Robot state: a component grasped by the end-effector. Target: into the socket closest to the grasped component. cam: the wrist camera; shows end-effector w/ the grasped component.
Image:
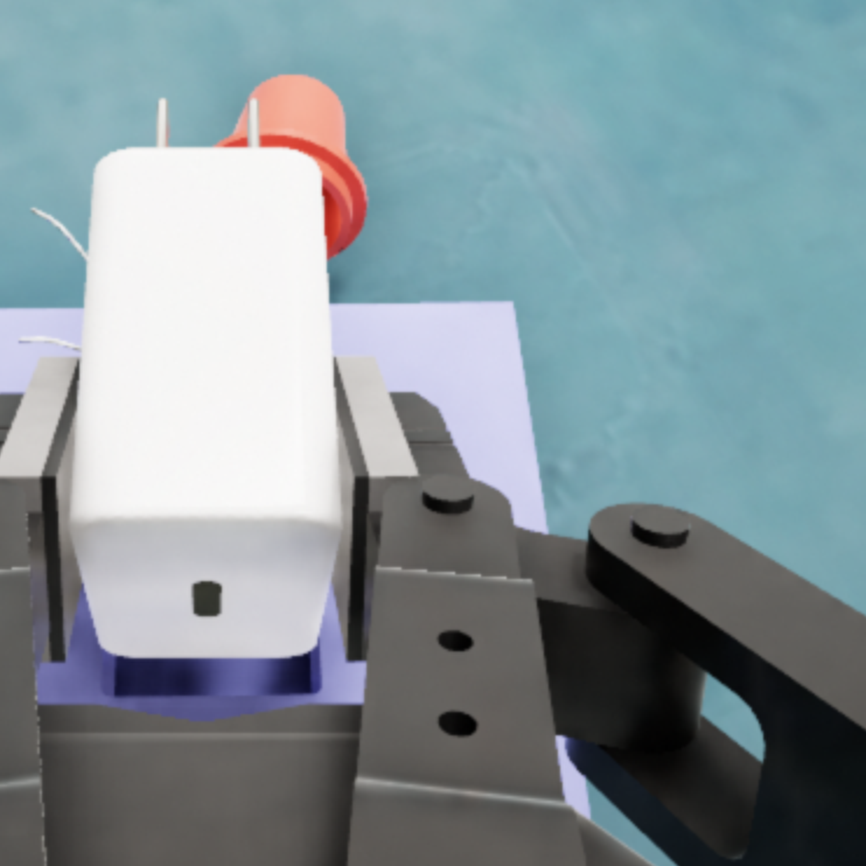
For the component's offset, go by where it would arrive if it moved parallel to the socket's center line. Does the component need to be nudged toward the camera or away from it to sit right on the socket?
Toward it

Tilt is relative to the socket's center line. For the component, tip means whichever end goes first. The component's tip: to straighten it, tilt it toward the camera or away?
Away, by 4°.

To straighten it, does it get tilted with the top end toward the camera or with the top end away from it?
Top toward
